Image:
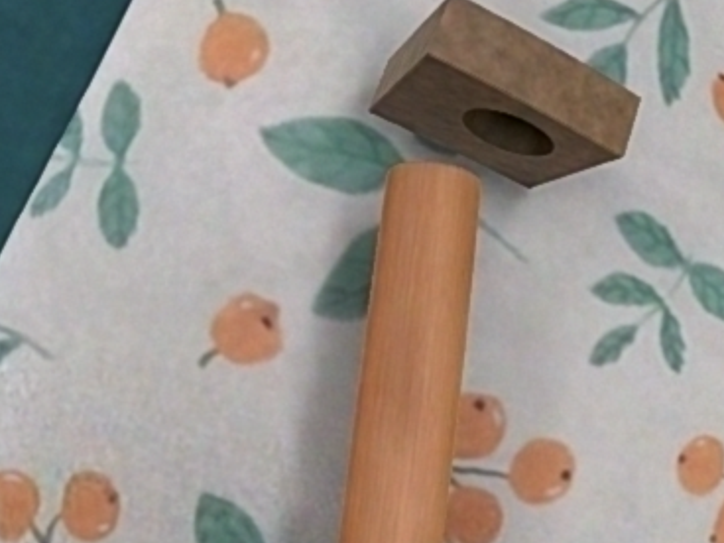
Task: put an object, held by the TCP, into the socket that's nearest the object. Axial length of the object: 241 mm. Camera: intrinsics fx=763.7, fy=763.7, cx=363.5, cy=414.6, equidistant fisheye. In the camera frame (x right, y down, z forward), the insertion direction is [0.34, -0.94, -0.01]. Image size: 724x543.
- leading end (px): x=434, y=176
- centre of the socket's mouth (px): x=508, y=133
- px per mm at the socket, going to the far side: 1.3
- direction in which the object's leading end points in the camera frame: [0.12, -0.99, 0.02]
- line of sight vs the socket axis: 67.3°
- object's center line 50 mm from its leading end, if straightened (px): x=372, y=344
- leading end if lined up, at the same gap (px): x=487, y=192
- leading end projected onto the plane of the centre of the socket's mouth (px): x=456, y=118
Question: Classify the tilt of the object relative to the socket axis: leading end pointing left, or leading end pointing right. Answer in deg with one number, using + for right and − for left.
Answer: -13.0
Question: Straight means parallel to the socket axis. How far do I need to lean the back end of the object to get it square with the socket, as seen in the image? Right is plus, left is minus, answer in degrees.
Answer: -13.0°
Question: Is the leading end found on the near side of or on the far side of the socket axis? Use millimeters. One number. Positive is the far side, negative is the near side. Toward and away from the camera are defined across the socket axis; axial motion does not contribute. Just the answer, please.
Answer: 3
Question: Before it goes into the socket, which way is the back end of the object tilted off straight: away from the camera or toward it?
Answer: The back end is tilted 1.9° toward the camera.
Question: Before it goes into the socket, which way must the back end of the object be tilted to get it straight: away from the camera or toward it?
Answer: The back end must be tilted 1.9° away from the camera.
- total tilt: 13.1°
